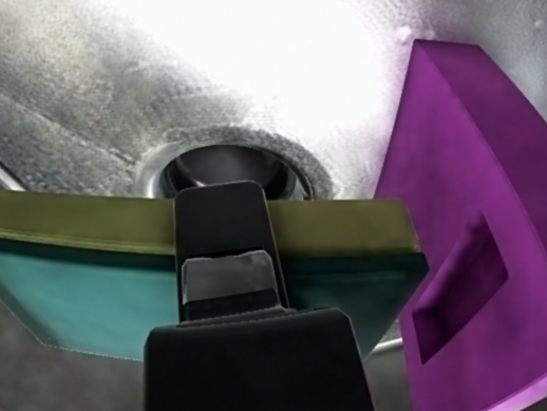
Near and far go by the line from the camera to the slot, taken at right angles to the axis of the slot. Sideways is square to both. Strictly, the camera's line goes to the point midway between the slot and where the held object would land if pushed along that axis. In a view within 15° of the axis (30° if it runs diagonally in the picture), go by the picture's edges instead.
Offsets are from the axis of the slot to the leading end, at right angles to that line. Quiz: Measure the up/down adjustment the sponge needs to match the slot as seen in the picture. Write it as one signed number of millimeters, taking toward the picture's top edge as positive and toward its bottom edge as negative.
-4 mm

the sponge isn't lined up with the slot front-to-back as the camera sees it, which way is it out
forward, toward the camera

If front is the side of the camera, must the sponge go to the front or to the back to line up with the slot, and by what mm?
To the back, 3 mm.

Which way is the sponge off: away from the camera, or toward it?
toward
